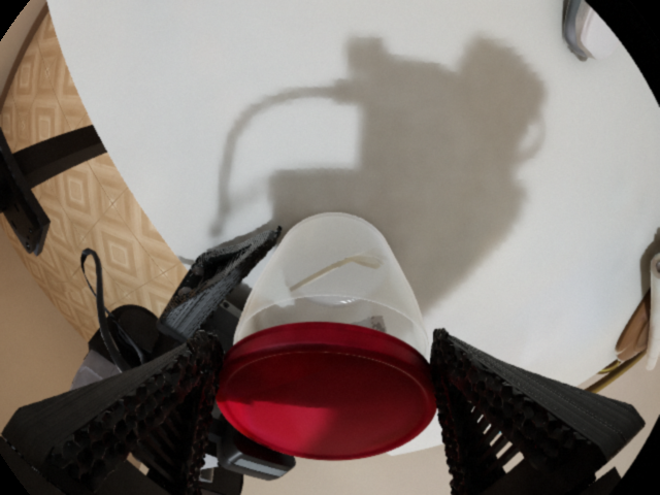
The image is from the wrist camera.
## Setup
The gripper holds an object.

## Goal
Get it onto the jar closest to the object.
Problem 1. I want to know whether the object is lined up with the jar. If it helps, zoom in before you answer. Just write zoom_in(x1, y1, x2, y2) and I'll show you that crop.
zoom_in(210, 95, 610, 495)
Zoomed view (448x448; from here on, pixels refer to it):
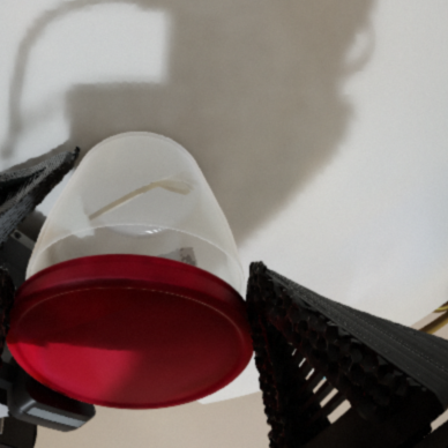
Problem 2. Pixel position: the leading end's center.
(129, 345)
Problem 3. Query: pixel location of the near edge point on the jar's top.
(138, 221)
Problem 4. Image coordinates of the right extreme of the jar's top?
(241, 303)
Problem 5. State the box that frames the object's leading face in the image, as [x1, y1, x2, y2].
[9, 252, 252, 394]
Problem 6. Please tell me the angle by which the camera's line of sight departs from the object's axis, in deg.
56°
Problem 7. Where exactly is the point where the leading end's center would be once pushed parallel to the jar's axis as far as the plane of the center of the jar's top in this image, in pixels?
(130, 315)
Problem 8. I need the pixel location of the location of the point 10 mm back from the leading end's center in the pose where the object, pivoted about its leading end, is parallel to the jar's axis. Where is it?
(128, 367)
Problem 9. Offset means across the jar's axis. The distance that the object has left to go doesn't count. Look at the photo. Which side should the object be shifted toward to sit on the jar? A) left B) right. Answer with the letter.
B
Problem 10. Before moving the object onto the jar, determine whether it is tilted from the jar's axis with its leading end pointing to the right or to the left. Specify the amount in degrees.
right, 1°
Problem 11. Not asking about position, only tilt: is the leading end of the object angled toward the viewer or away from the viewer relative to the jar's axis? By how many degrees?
away, 8°
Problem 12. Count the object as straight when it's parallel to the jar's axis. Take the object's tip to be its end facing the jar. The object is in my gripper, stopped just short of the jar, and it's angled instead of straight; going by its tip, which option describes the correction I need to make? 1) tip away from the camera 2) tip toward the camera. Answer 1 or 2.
2
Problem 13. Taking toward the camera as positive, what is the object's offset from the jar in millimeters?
-9 mm
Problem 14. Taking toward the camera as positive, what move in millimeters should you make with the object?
9 mm
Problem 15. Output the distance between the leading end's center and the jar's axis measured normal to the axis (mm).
9 mm
